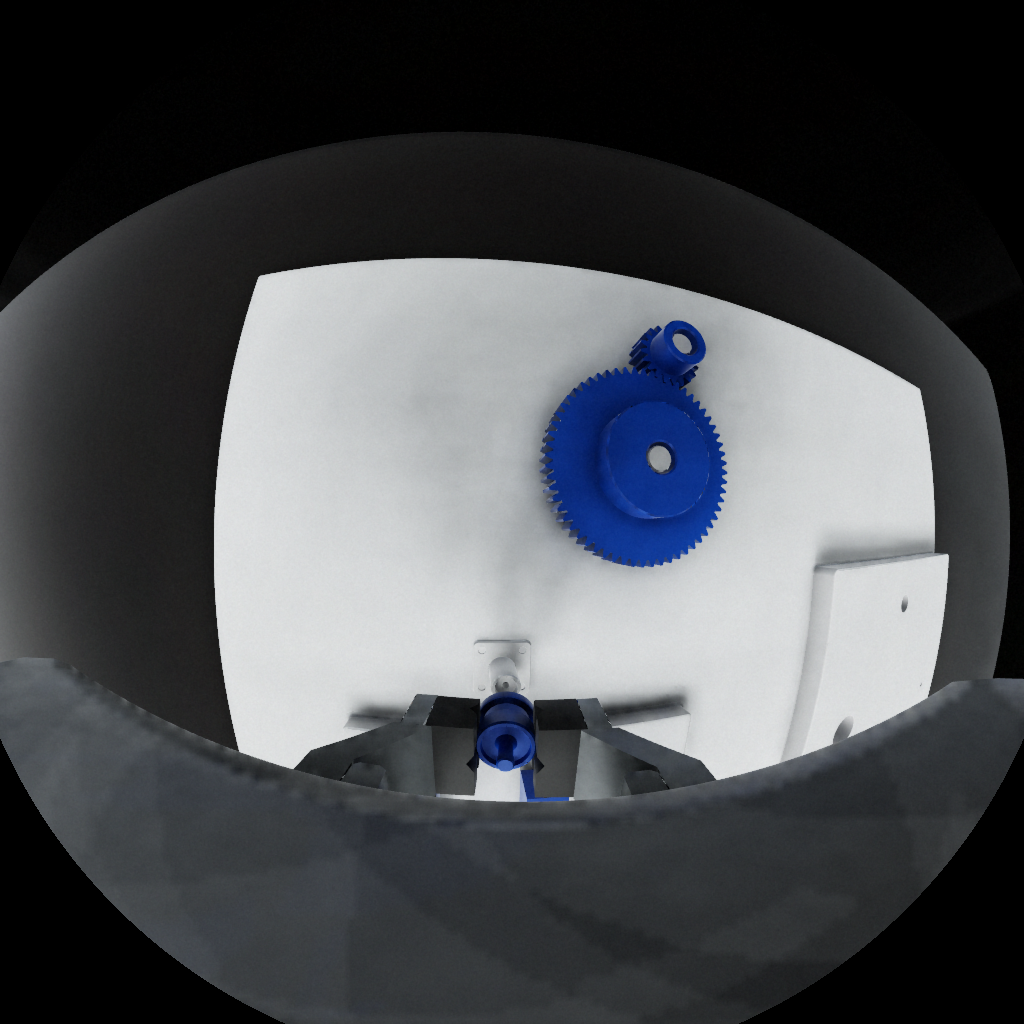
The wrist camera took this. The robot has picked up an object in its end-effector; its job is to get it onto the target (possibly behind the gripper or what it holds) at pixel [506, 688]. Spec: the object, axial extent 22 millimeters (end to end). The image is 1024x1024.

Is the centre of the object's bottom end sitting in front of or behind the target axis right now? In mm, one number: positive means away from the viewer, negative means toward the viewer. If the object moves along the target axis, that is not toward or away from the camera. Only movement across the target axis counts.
+3.5

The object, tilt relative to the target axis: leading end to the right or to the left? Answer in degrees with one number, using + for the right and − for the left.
+6

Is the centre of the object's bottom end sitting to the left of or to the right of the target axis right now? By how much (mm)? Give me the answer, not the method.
left, 1.4 mm

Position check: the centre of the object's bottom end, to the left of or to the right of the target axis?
left

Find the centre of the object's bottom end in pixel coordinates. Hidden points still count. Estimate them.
(506, 715)

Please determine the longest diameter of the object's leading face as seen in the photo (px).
58 px

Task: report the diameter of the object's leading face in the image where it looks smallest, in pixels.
49 px

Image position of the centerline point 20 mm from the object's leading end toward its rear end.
(505, 759)

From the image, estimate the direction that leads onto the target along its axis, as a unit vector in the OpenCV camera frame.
[-0.10, 0.04, 0.99]

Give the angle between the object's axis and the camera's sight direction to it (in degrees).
29 degrees

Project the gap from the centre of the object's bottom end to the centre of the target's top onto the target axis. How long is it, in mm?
9.7 mm

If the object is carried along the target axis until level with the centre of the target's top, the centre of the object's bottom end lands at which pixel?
(503, 700)

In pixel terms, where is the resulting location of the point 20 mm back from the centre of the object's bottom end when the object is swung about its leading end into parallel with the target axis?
(515, 758)

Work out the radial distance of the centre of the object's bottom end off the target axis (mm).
3.7 mm
